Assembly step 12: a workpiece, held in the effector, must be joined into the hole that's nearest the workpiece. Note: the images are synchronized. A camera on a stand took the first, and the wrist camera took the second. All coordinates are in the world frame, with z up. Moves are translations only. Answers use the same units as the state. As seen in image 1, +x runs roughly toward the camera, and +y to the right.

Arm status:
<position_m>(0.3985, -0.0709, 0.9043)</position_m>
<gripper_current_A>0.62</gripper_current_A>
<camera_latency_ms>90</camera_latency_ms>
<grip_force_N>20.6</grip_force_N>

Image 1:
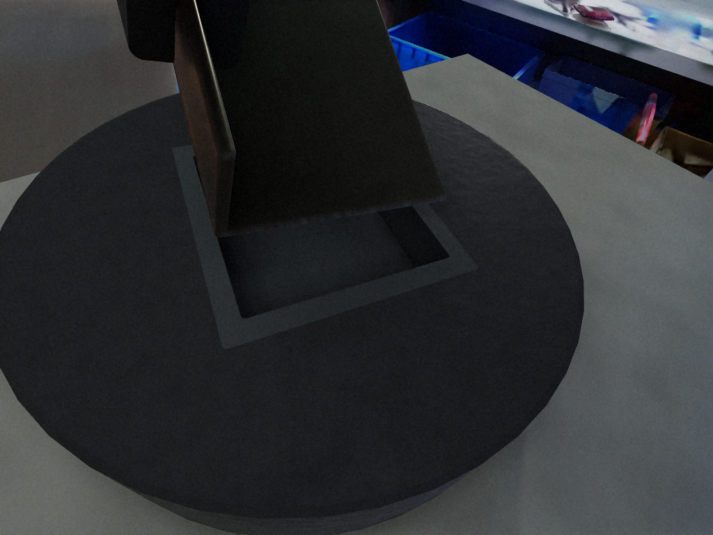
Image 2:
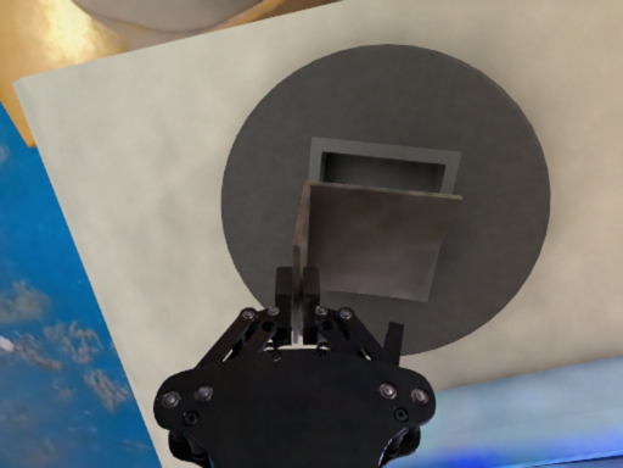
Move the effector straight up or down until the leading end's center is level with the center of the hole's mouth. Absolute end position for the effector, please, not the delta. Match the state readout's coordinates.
(0.3985, -0.0709, 0.8619)
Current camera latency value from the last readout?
90 ms
